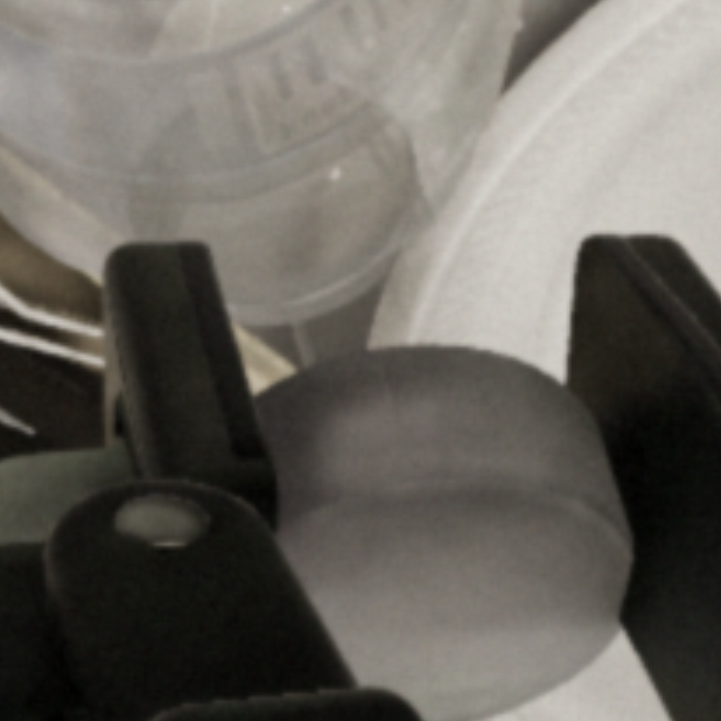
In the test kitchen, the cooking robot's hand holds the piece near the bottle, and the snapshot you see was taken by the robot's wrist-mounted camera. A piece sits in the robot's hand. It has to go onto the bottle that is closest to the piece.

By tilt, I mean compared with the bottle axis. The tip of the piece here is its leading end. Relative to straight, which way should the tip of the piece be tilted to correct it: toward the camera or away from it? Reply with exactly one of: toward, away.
away
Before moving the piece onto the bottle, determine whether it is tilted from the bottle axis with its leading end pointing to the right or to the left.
right
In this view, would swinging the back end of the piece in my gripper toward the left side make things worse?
Yes
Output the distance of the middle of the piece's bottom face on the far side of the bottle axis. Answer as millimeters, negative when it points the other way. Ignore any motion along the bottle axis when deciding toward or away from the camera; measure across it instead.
-1.6
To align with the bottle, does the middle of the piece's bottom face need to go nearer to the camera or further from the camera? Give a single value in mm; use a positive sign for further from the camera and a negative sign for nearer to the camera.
1.6
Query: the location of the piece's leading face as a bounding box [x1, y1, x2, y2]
[180, 336, 600, 604]
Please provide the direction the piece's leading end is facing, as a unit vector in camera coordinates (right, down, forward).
[-0.06, -0.70, 0.71]
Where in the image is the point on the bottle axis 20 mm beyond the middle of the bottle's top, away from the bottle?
x=334, y=398
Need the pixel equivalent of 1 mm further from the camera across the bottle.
10.1
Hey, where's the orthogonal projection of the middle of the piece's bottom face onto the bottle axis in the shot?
x=366, y=504
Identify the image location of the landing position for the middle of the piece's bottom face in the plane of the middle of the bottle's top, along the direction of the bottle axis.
x=309, y=235
